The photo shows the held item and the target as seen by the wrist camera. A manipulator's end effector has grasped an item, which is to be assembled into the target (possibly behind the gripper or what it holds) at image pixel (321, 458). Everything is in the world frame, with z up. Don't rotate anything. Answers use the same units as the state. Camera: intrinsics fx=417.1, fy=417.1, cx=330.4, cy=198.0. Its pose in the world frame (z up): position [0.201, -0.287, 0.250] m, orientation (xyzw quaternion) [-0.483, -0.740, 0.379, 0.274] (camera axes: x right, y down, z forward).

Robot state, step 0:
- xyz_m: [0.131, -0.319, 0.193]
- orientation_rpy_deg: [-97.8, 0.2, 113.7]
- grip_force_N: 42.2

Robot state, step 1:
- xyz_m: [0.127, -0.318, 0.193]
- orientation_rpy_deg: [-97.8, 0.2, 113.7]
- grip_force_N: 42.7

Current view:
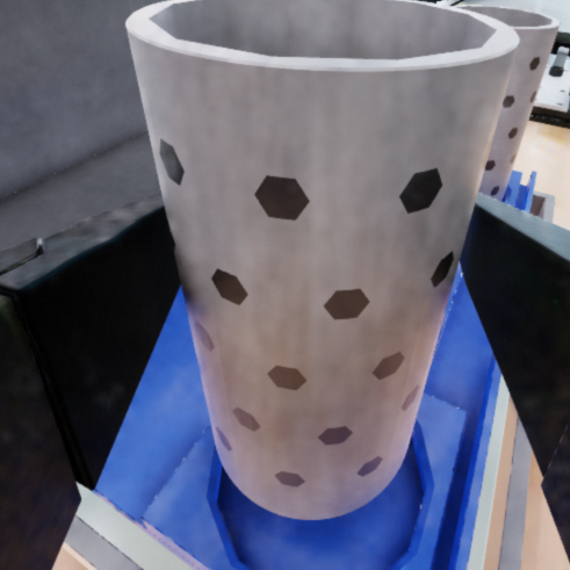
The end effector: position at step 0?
[0.131, -0.319, 0.193]
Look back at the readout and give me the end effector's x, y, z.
[0.127, -0.318, 0.193]
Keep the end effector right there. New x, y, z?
[0.127, -0.318, 0.193]
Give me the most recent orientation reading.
[-97.8, 0.2, 113.7]
